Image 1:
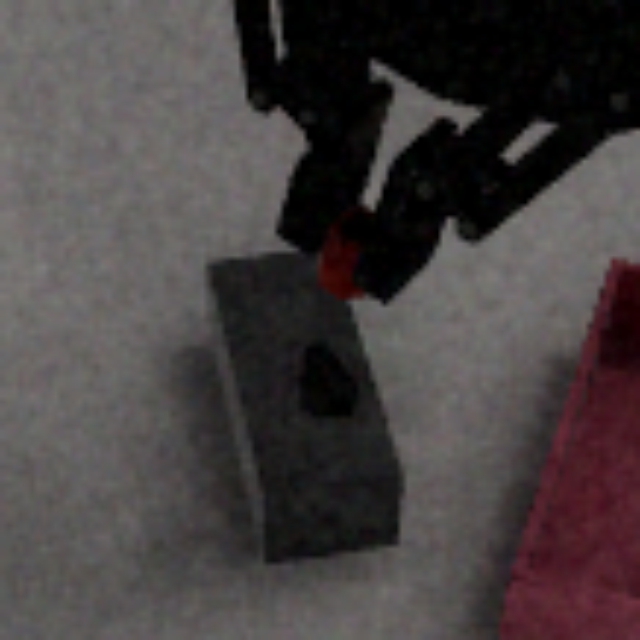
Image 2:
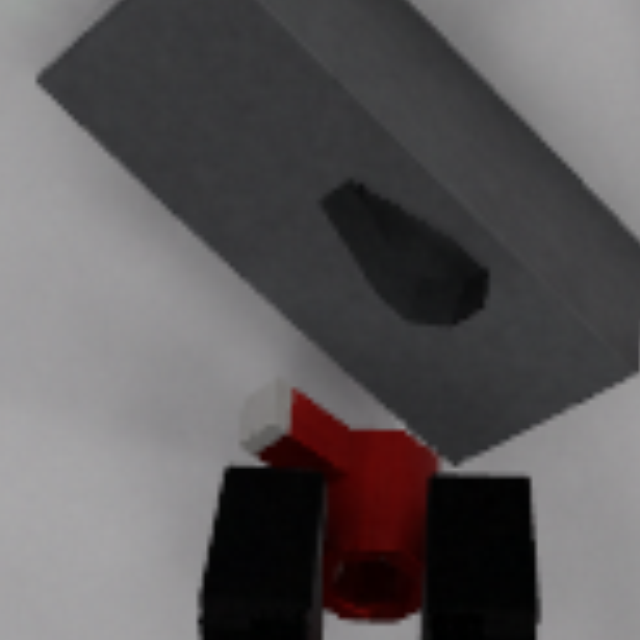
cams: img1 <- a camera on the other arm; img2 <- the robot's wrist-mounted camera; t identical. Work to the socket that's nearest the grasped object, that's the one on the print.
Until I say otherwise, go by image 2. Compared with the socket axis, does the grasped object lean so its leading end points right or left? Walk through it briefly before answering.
Leading end at (342,444)
10 mm back along its center line: (335,525)
If it were straight, that would be at (316,522)
The difference has a component of 19.6 px right
At about 11.07 px/mm, that's 19.6 / 11.07 = 1.8 mm
Its back end leans asin(1.8 / 10) = 10° that way, so its leading end points left
Final answer: left
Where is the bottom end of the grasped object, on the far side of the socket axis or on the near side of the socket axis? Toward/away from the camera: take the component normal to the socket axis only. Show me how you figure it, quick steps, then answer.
Image 2: leading end at (342,444), socket at (402,255)
Image 1: leading end at (341,258), socket at (325,379)
Let g be the gap along the axis, d the offset away from image 2's camera, and s the offset to the right in image 2
s ≈ 0.3 mm
In image 2 it looks 19.1 mm out along the axis: 0.65 g + 0.76 d = 19.1
In image 1 it looks 24.8 mm out along the axis: 0.7 g - 0.51 d - 0.5 s = 24.8
Solving: g = 33.2 mm, d = -3.3 mm
Final answer: near side
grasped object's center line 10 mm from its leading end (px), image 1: (350,224)
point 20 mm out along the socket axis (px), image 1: (327,313)
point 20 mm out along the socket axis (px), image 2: (363,373)
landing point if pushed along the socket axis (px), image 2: (411,235)
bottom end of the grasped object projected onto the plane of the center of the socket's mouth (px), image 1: (336,373)
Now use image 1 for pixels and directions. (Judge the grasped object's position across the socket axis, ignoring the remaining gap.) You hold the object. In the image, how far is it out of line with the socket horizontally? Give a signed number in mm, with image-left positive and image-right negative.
-2.5 mm
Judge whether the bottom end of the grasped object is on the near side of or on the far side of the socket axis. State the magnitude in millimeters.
far side, 2.2 mm
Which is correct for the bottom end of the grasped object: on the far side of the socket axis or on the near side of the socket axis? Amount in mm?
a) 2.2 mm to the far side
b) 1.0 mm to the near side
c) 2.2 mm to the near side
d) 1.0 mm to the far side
a
